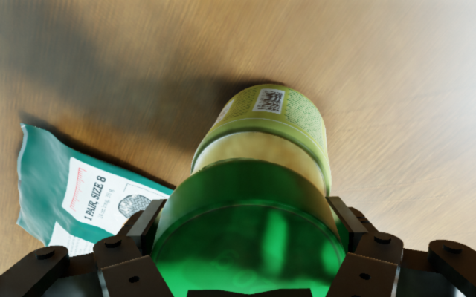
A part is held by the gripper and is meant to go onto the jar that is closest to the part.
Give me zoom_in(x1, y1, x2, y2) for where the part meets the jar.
zoom_in(130, 7, 420, 297)
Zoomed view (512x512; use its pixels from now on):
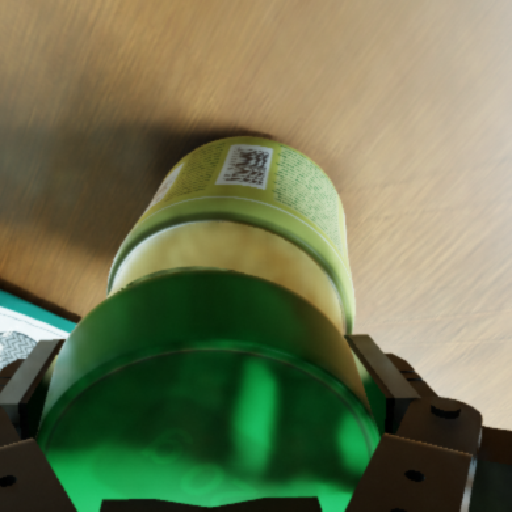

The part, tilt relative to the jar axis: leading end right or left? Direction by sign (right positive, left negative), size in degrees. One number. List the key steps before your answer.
Leading end at x=204, y=402
20 mm back along its center line: x=207, y=473
If it were straight, that would be at x=187, y=476
The difference has a component of 18.3 px right
At about 5.16 px/mm, that's 18.3 / 5.16 = 3.5 mm
Its tail end leans asin(3.5 / 20) = 10° that way, so its leading end points left
Answer: -10

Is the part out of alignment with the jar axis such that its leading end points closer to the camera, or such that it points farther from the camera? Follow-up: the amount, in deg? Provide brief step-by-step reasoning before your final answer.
Leading end at x=204, y=402
20 mm back along its center line: x=207, y=473
If it were straight, that would be at x=187, y=476
The difference has a component of 6.8 px closer to the camera
At about 3.3 px/mm, that's 6.8 / 3.3 = 2.1 mm
Its tail end leans asin(2.1 / 20) = 6° that way, so its leading end points farther from the camera
Answer: 6° farther

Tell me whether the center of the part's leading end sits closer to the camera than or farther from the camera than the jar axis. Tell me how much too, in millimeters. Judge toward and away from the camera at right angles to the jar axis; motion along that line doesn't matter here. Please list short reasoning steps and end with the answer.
Leading end at x=204, y=402, jar at x=211, y=375
Gap along the axis ≈ 9.3 mm
Pushed straight on, it lands at x=211, y=374
Its miss has a component of 0.8 px closer to the camera
Scale that way ≈ 3.09 px/mm
Offset = 0.8 / 3.09 = 0.3 mm
Answer: 0.3 mm closer

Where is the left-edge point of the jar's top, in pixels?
x=87, y=343

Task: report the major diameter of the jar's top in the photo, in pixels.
262

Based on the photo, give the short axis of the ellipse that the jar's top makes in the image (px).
193

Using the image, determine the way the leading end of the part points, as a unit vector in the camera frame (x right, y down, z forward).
[0.00, -0.45, 0.89]

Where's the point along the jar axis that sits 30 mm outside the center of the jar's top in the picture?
x=186, y=480

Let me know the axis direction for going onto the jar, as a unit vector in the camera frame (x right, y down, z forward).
[0.19, -0.51, 0.84]

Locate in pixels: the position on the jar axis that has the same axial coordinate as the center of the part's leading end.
x=204, y=403

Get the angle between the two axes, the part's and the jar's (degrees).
12

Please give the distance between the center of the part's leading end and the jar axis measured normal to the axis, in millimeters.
0.3
